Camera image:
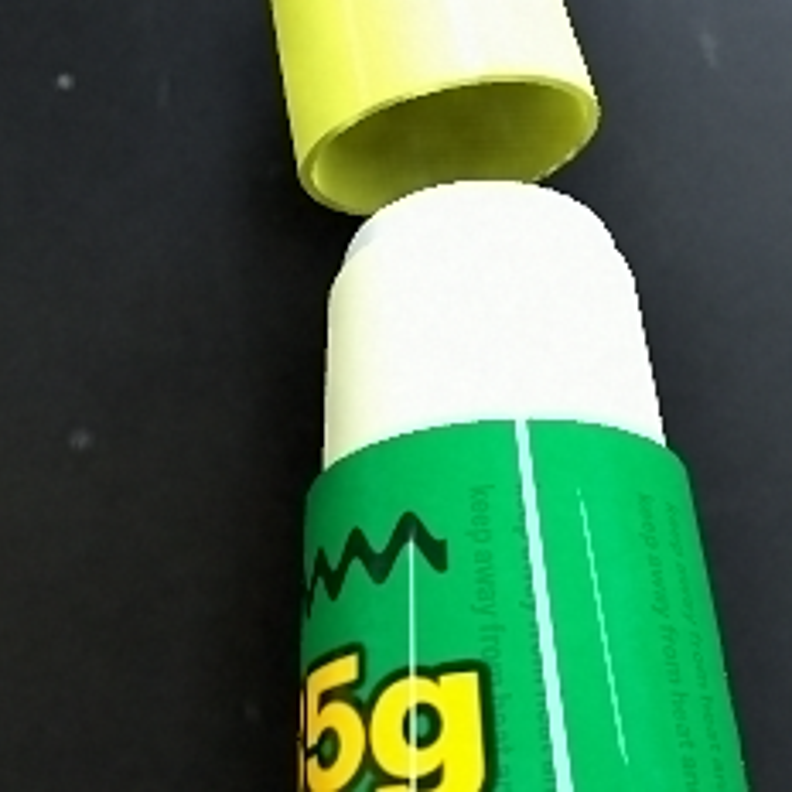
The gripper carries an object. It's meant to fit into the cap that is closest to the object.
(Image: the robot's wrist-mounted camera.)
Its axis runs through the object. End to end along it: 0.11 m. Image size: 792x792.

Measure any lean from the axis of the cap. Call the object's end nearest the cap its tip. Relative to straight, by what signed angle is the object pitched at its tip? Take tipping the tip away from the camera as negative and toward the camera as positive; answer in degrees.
-20°

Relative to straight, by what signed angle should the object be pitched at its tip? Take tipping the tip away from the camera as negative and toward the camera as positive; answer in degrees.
+20°

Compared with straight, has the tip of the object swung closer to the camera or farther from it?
farther

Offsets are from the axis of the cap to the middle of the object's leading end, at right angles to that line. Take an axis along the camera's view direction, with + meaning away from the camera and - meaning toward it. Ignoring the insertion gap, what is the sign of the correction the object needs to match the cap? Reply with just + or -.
+

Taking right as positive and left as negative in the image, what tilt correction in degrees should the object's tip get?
-8°
